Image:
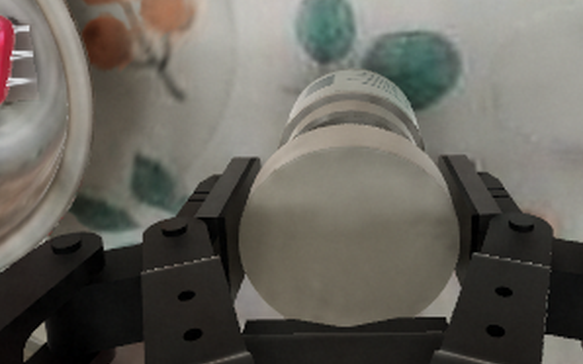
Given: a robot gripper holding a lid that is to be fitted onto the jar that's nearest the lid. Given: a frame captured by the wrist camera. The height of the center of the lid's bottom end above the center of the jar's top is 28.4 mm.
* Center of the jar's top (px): [351, 178]
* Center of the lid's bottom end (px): [349, 218]
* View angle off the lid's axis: 32°
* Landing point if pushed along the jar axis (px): [351, 173]
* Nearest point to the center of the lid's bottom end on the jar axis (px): [349, 224]
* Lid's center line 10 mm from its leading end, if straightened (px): [349, 238]

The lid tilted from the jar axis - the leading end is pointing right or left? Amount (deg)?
0°

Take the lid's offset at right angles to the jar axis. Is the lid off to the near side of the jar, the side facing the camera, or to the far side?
near

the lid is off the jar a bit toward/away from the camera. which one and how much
toward, 1.7 mm

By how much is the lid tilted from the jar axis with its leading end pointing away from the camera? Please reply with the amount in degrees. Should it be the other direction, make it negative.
-5

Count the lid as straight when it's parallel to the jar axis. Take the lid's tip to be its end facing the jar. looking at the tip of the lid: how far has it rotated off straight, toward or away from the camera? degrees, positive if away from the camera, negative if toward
-5°

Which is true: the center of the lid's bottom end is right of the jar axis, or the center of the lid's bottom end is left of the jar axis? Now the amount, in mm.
0.0 mm
